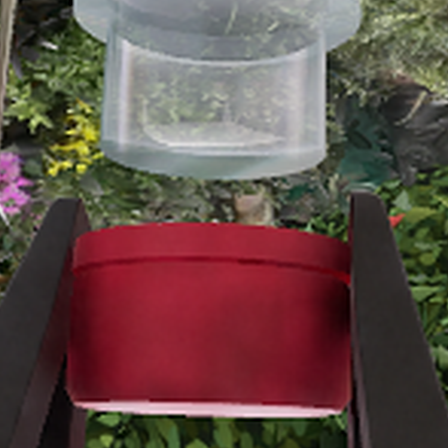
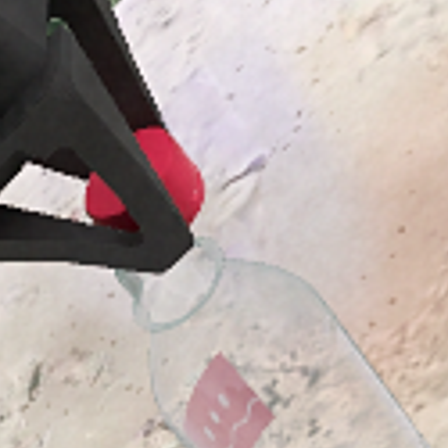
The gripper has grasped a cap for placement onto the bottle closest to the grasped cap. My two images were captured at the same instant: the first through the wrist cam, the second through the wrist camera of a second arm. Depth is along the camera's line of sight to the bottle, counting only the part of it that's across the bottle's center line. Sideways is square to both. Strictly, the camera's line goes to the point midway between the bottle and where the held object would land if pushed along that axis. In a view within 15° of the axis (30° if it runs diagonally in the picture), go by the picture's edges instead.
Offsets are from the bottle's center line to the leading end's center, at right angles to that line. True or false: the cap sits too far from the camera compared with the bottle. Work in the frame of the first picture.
True
